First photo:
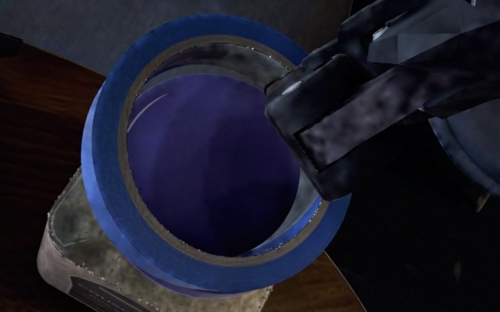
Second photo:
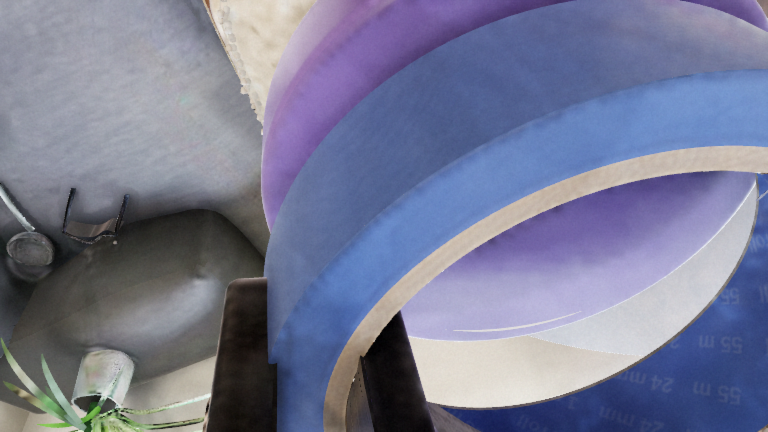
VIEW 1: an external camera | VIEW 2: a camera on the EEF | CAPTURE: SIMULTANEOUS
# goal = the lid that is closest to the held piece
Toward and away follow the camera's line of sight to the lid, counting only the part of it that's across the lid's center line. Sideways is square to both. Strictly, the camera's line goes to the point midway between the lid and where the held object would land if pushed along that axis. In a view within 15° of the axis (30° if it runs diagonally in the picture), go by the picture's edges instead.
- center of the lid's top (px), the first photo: x=222, y=176
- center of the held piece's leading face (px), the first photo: x=212, y=159
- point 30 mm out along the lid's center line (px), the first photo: x=248, y=153
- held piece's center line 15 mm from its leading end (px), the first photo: x=226, y=151
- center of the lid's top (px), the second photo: x=517, y=203
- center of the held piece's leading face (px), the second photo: x=545, y=279
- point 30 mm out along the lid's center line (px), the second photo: x=569, y=343
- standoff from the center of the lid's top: 12 mm
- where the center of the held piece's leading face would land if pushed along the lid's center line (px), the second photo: x=527, y=230
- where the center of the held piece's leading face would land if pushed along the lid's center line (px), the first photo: x=203, y=168
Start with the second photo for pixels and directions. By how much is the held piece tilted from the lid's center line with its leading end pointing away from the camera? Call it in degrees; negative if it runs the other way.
+5
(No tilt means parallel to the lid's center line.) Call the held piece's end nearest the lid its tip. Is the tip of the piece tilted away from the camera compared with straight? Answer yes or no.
yes
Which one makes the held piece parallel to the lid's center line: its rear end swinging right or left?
left
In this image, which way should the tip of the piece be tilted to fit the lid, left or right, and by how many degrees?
Right, 6 degrees
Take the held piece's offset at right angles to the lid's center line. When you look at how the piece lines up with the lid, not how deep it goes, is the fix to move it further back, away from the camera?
No
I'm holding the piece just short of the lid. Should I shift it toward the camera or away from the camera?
I should shift it toward the camera.
